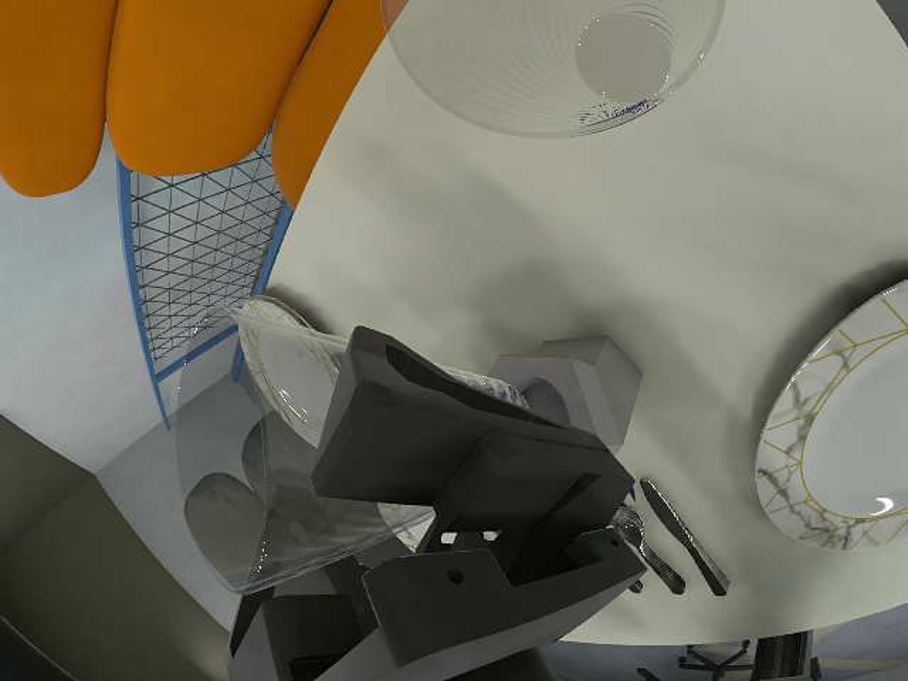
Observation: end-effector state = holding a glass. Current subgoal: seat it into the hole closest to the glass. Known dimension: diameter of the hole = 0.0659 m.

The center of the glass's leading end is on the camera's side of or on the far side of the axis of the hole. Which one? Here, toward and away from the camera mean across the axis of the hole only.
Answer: far side
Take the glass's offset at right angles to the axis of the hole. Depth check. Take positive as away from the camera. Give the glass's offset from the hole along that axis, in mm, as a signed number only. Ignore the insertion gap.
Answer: +7.9
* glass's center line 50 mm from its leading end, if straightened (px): (416, 422)
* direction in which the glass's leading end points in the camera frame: [0.60, 0.12, 0.79]
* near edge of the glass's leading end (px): (535, 433)
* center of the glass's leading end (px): (487, 430)
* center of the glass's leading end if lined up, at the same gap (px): (499, 429)
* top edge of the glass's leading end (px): (490, 378)
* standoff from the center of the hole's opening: 19.1 mm
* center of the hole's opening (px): (520, 431)
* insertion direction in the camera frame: [0.72, 0.23, 0.66]
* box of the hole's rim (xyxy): [477, 375, 570, 488]
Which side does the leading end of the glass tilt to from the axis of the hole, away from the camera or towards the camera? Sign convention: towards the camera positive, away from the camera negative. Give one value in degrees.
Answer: -9.8
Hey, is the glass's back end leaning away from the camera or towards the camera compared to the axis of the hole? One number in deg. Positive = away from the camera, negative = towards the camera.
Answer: -9.8
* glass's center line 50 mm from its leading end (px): (428, 437)
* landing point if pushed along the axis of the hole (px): (509, 432)
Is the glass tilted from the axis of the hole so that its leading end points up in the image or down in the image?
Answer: up
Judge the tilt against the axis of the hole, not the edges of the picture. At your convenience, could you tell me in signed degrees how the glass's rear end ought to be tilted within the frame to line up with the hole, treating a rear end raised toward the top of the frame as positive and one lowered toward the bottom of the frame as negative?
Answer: +6.9°
